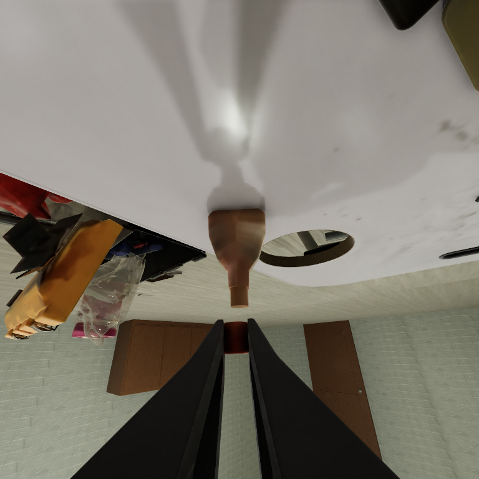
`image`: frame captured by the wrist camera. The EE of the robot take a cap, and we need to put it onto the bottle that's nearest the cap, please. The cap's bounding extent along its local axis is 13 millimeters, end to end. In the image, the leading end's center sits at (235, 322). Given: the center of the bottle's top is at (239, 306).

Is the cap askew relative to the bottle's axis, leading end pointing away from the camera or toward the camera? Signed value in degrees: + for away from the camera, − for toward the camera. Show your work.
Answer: If it were straight, the cap would be seen about 85° from end-on
It's seen about 84° from end-on
Its rear end leans 85 - 84 = 1° toward the camera, so its leading end points away from the camera
So: 1
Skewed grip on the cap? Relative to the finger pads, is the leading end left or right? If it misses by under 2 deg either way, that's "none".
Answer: none
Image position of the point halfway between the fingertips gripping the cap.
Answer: (235, 329)
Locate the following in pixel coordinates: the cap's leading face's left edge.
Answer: (222, 323)
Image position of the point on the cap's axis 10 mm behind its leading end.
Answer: (236, 345)
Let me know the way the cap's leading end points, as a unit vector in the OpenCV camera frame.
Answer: [-0.04, -0.89, 0.45]
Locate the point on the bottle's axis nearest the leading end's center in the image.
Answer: (240, 322)
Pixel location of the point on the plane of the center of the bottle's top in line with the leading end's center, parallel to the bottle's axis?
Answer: (235, 306)
